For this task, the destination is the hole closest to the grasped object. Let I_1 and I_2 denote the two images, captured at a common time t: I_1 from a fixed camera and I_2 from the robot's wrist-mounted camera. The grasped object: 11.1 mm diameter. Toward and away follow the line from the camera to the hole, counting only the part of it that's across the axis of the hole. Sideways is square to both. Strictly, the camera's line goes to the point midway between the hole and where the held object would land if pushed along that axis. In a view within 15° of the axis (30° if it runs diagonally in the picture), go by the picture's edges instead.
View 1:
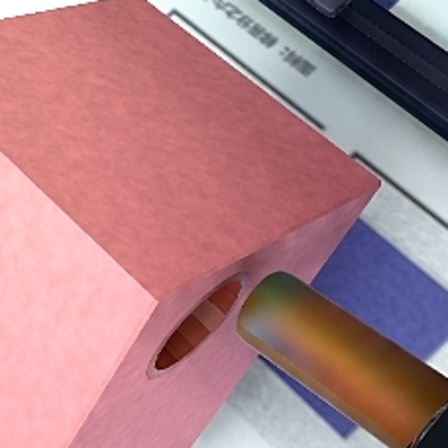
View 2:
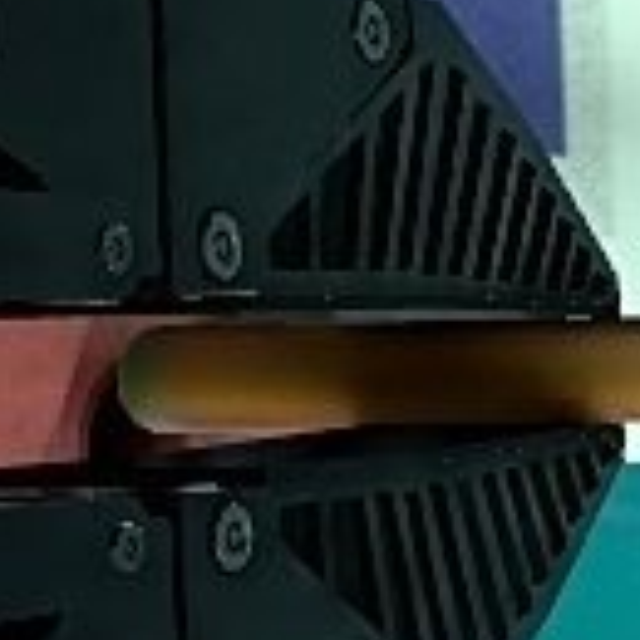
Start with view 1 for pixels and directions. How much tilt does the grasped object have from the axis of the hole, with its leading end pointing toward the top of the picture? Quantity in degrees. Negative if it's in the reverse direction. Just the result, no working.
-7

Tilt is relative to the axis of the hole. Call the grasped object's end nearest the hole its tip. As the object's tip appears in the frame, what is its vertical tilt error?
Tip tilted down

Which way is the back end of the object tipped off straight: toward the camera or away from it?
The back end is tipped toward the camera.

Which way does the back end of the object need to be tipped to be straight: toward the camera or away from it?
The back end needs to be tipped away from the camera.

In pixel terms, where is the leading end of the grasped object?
(256, 299)

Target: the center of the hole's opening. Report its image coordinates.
(198, 326)

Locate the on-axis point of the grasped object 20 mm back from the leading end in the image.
(389, 393)

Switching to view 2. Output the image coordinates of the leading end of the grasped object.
(147, 379)

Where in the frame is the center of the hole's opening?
(135, 445)

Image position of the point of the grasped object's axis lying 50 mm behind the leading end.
(588, 371)

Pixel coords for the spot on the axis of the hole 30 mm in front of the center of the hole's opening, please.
(410, 459)

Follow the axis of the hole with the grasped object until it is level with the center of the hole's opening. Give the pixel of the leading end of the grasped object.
(119, 377)

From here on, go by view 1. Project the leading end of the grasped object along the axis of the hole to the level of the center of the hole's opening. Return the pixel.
(238, 284)

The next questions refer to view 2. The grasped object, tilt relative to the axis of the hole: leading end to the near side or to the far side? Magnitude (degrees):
Far side, 8°

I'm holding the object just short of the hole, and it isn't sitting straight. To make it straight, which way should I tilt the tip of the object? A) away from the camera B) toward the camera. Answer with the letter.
B

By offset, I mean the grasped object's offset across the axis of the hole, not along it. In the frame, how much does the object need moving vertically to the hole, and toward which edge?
7.0 mm, toward the bottom edge

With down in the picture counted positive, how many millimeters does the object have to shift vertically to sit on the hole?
7.0 mm
